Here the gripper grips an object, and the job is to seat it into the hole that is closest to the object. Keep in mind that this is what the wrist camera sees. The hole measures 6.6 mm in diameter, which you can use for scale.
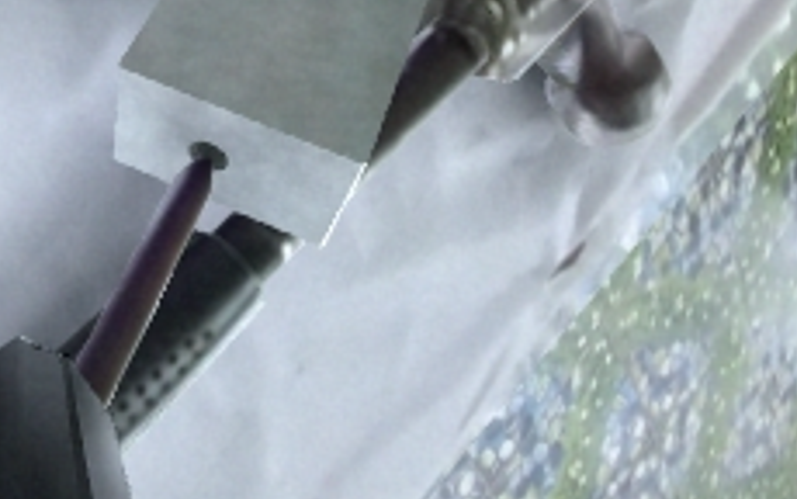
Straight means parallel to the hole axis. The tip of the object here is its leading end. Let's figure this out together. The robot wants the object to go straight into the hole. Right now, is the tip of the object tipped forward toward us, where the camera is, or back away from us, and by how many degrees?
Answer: Back away from us, 5 degrees.
